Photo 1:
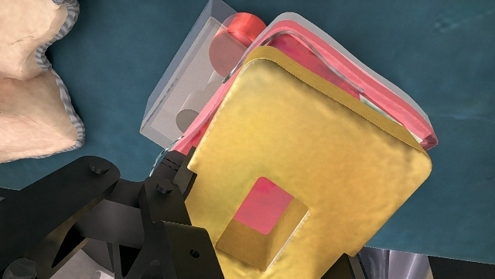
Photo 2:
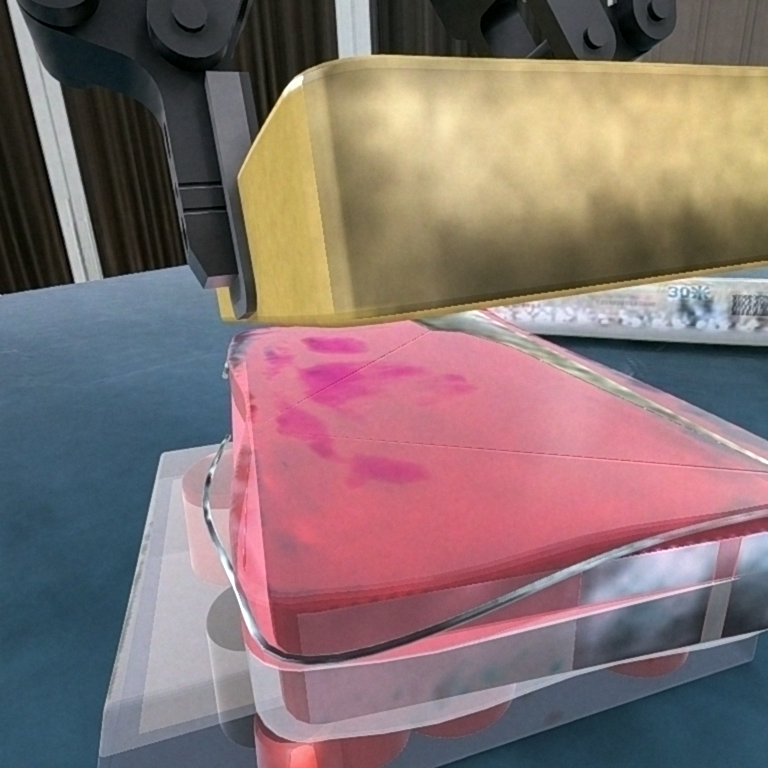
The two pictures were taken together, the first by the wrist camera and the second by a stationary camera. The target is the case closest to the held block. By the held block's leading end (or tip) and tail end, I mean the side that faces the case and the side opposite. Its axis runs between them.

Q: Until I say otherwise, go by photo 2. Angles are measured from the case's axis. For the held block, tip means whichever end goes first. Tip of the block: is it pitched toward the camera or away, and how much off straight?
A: Toward, 10.6°

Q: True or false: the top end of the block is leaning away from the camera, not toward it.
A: True

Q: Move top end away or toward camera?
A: toward

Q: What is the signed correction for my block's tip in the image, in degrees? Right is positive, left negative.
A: -5.4°

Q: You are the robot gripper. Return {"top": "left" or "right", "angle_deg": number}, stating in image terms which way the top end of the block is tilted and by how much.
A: {"top": "left", "angle_deg": 5.4}

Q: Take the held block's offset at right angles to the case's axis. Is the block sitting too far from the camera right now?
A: Yes

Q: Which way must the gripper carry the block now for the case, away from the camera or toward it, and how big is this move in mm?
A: Toward the camera, 1.0 mm.

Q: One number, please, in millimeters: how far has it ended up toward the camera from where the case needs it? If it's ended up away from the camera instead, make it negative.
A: -1.0 mm
